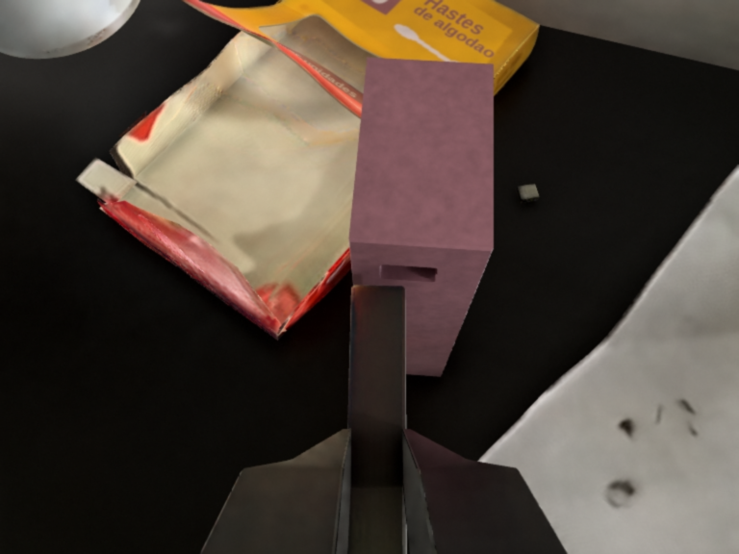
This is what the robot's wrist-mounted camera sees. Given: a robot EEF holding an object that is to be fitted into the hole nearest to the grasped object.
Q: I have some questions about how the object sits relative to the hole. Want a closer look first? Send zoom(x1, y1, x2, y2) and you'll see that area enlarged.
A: zoom(230, 230, 520, 520)
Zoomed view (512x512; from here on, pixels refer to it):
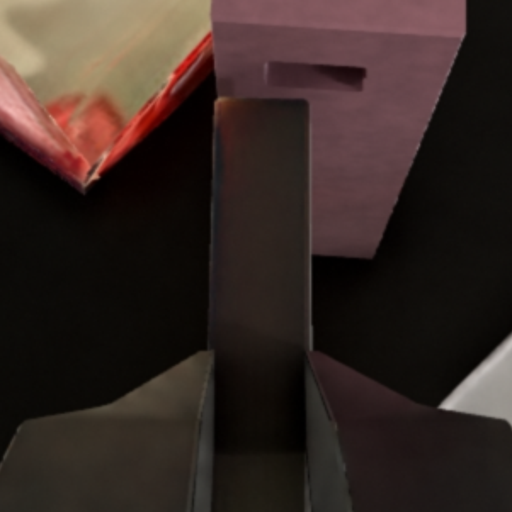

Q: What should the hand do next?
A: Tilt the object's tail end 4° left and 3° to the near side, pivoting on its leading end. Shift the object 5.6 mm right. Then slide it straight in.

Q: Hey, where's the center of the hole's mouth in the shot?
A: (315, 77)

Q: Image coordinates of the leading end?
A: (262, 104)

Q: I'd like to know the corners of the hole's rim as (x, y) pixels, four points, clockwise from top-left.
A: (265, 60), (369, 67), (363, 92), (264, 85)

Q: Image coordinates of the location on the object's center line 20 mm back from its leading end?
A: (260, 290)

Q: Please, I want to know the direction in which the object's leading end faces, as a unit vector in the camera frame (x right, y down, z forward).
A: [0.02, -0.94, 0.33]

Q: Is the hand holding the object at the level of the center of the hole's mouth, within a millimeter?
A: No

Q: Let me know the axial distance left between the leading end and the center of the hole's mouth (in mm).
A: 3.7

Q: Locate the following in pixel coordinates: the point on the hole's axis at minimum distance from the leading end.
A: (313, 108)

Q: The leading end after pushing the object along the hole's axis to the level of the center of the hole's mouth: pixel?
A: (264, 72)
